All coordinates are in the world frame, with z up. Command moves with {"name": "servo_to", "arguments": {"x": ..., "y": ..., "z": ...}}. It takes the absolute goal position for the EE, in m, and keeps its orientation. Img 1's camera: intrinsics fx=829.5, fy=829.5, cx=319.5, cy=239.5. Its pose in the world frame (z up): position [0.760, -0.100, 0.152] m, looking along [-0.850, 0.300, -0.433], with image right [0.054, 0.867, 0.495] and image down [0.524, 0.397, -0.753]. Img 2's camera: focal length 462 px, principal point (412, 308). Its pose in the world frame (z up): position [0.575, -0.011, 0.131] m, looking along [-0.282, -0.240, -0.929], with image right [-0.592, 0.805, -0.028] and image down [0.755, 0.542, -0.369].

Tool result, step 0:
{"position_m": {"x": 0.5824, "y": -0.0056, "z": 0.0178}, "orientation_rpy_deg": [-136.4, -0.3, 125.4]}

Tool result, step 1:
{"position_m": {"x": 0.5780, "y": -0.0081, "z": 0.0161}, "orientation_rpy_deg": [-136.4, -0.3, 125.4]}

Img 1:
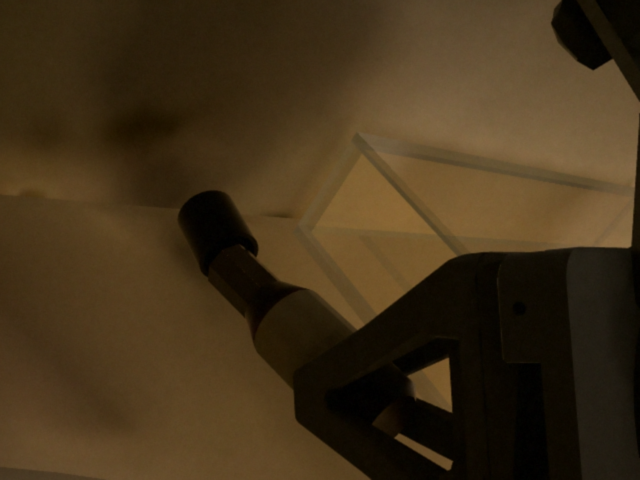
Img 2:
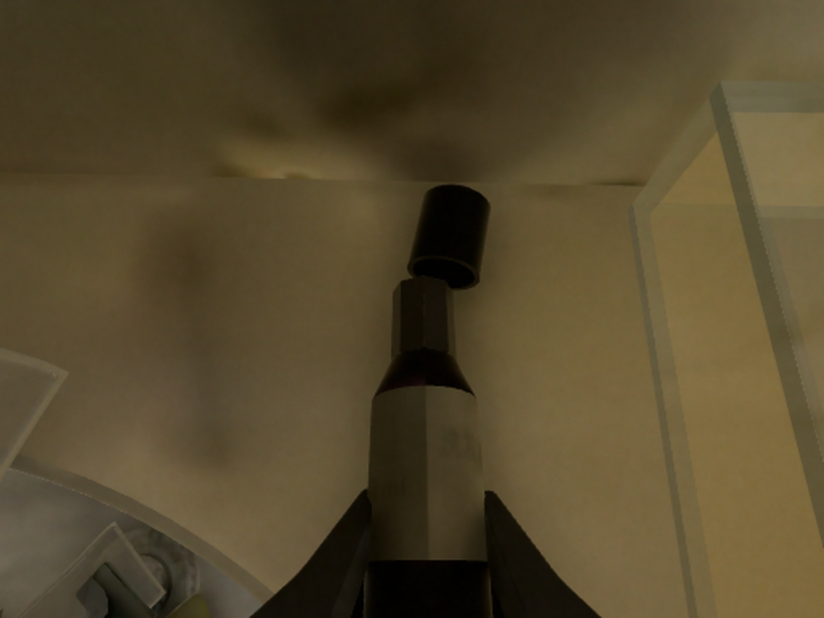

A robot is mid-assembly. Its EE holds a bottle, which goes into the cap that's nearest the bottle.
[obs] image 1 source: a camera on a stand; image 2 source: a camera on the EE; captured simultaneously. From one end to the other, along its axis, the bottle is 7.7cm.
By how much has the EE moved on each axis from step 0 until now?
{"x": -0.0044, "y": -0.0025, "z": -0.0017}

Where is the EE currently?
{"x": 0.5780, "y": -0.0081, "z": 0.0161}

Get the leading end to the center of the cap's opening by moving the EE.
{"name": "servo_to", "arguments": {"x": 0.5693, "y": -0.0072, "z": 0.0141}}
